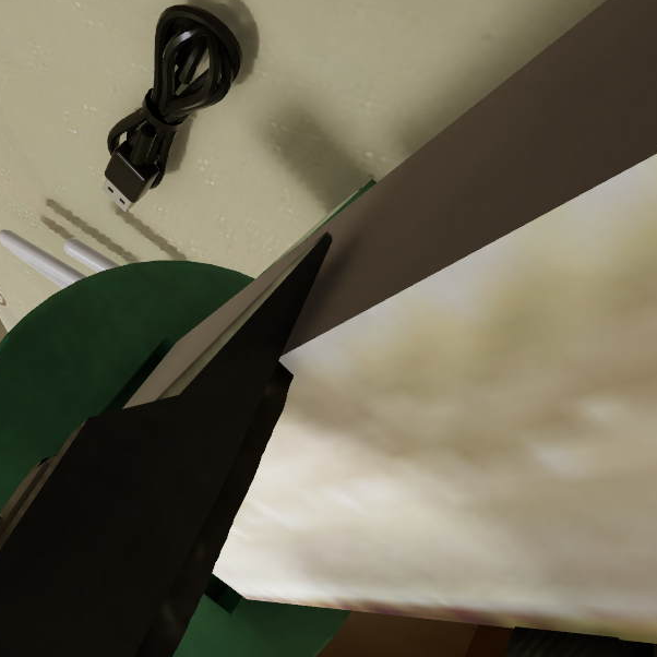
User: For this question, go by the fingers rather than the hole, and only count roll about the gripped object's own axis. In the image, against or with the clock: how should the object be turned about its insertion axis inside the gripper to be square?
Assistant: against the clock

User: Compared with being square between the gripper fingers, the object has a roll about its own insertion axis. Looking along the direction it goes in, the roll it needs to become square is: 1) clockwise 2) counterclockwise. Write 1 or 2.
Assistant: 2

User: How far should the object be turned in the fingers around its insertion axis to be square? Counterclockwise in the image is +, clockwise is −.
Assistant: 6°
